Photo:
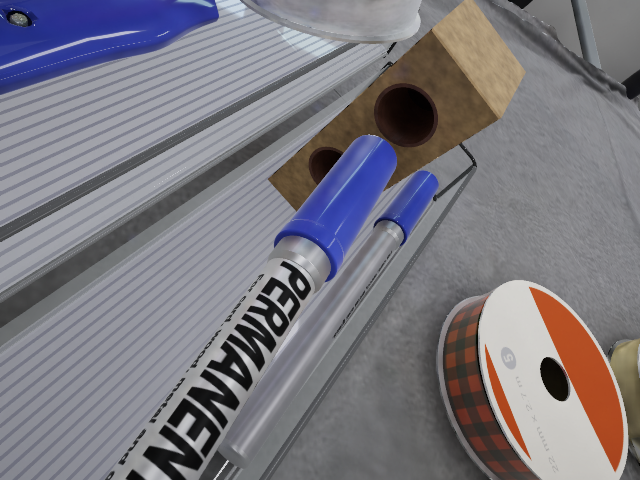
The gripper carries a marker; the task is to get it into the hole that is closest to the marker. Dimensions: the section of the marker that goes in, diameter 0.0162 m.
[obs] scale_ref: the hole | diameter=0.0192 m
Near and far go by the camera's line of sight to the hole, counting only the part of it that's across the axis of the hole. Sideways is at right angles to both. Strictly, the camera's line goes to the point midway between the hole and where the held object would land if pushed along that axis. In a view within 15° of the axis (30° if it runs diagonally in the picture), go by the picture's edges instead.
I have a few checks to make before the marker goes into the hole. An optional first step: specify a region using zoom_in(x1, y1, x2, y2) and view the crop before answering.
zoom_in(230, 20, 490, 280)
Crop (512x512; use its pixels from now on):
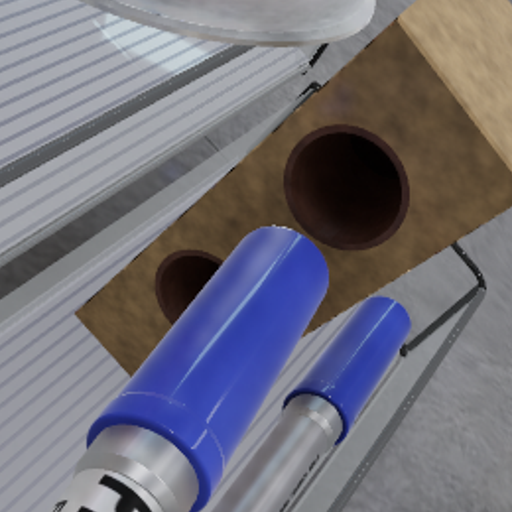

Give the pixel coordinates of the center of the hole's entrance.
[344, 190]

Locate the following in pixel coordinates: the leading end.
[282, 269]

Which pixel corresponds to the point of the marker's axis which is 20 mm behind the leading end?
[232, 342]

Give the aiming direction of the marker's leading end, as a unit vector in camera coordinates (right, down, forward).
[0.43, -0.64, 0.64]

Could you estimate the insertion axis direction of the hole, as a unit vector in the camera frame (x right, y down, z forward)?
[0.48, -0.59, 0.65]

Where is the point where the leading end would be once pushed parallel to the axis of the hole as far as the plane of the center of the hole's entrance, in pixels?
[325, 220]

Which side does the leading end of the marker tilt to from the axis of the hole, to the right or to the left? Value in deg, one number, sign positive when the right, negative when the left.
-4

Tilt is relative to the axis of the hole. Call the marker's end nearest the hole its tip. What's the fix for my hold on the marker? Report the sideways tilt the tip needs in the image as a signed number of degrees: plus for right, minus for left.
4°

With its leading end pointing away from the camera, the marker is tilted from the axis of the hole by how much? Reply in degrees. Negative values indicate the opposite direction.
0

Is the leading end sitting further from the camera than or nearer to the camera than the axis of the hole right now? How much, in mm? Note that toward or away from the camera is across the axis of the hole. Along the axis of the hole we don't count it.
6.6 mm further

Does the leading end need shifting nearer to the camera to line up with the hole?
yes

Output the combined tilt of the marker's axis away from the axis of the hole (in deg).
4
